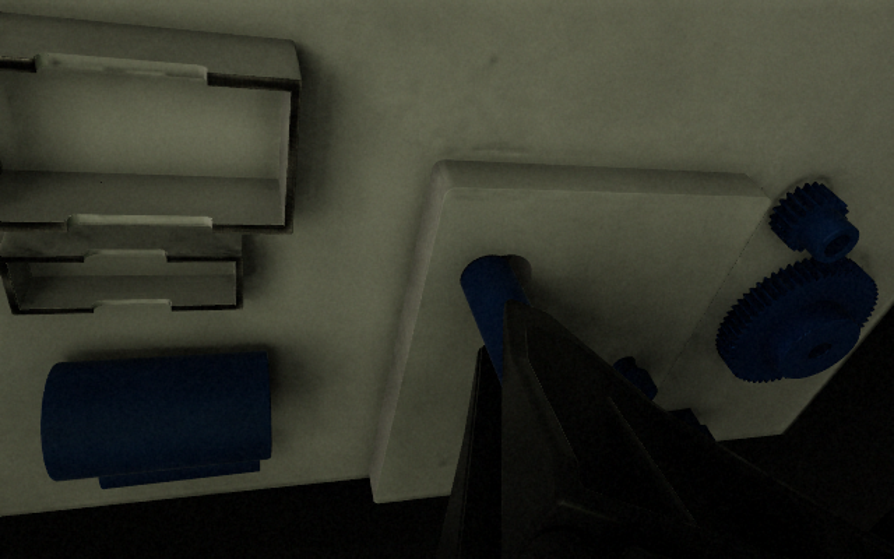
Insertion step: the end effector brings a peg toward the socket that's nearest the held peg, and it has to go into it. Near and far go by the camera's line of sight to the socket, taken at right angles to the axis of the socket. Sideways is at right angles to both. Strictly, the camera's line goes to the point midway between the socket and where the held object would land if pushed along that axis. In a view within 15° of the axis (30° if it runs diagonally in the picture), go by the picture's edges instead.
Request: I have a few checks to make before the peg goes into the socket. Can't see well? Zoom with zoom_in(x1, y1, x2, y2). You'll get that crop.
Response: zoom_in(400, 210, 570, 380)
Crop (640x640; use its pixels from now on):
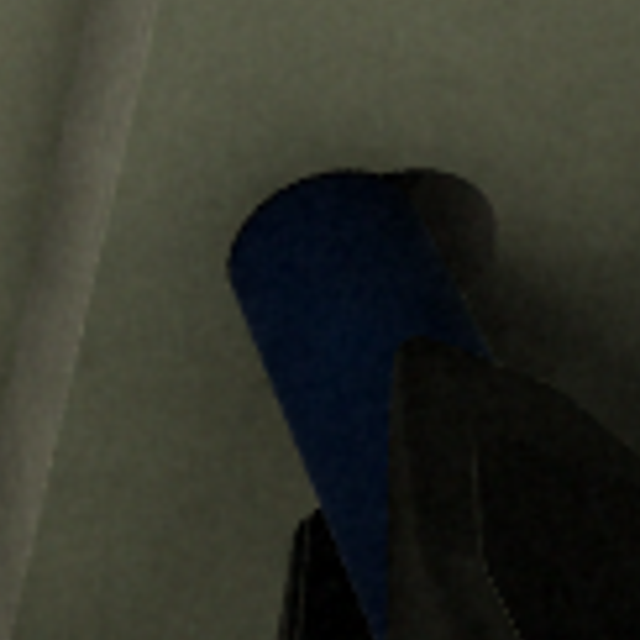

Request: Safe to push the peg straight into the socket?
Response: Not yet. Shift the peg 4.6 mm right and 4.8 mm to the far side. Then slide it straight in.

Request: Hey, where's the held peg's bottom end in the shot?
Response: (322, 244)

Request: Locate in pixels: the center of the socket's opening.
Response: (392, 256)

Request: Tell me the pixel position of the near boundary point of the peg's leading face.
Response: (292, 177)

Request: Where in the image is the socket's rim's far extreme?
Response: (421, 324)

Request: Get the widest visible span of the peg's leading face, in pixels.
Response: 202

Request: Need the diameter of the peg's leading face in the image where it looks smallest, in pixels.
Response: 142

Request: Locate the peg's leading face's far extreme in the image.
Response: (351, 307)

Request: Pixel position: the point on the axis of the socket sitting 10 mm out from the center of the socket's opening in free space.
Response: (431, 342)

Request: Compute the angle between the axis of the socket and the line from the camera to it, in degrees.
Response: 46

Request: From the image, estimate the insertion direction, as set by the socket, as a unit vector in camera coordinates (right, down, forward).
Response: [-0.24, -0.66, 0.71]

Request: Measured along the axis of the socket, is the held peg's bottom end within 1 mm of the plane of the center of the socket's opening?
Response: yes

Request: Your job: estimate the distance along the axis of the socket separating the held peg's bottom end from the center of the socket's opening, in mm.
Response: 0.5

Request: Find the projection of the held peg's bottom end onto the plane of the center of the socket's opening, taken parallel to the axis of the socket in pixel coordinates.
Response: (321, 240)
